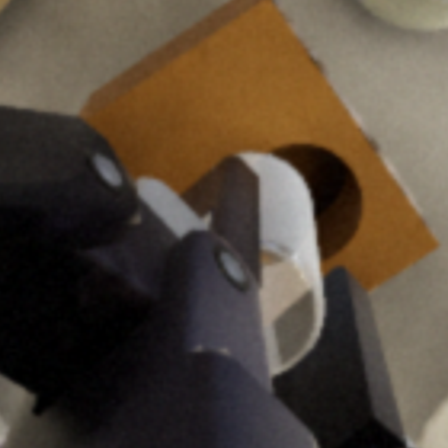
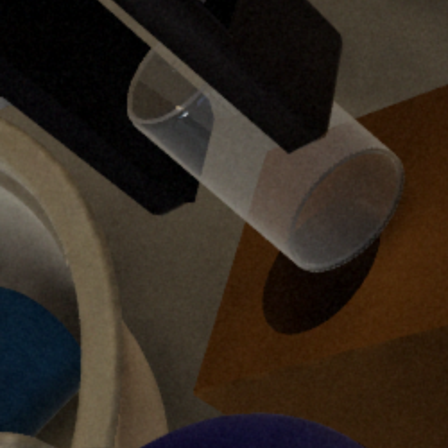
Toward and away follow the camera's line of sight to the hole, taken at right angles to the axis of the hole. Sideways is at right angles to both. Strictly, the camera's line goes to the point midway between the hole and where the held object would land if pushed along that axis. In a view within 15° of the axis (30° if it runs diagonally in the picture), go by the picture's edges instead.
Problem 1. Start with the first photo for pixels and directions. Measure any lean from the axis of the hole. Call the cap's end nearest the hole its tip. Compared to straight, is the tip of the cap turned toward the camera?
No
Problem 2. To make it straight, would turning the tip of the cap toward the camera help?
Yes
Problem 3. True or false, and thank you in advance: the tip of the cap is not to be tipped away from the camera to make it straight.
True
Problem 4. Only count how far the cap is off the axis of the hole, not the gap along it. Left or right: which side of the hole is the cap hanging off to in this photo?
left
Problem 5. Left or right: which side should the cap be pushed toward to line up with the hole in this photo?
right
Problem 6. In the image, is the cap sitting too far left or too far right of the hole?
Left
